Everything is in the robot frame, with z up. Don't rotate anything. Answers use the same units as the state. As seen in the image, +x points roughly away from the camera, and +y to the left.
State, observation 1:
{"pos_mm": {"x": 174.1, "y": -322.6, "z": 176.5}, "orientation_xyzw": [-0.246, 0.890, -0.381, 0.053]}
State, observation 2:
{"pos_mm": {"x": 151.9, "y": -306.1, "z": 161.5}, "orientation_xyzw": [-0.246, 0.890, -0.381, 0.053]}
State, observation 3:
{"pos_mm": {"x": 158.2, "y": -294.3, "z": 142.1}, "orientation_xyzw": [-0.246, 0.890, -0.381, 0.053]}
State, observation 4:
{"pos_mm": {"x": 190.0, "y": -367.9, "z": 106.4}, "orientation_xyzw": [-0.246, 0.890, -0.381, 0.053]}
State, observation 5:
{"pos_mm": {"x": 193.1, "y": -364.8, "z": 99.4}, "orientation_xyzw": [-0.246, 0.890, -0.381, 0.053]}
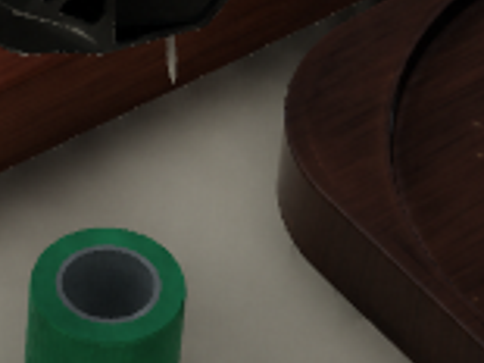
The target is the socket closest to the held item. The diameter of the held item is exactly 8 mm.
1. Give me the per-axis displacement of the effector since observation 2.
{"x": 41.2, "y": -58.7, "z": -62.1}
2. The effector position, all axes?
{"x": 193.1, "y": -364.8, "z": 99.4}
